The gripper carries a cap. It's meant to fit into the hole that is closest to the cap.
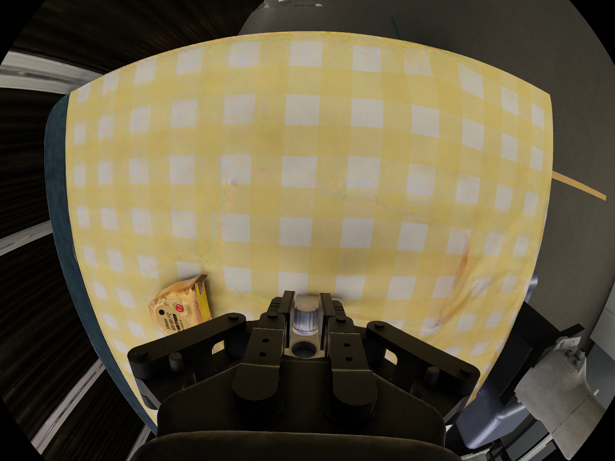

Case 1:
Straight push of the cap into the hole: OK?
No. Swing the cap's rear end 13° towards the camera, pivoting on its leading end. Then guide it straight in.
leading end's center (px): (305, 329)
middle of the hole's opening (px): (304, 349)
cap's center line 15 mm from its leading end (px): (306, 309)
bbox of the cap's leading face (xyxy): [292, 324, 318, 335]
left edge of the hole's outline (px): (291, 348)
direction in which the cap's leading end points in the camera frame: [-0.05, 1.00, 0.05]
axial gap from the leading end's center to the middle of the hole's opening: 19.4 mm
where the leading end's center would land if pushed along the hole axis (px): (304, 349)
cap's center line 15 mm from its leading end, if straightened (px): (306, 312)
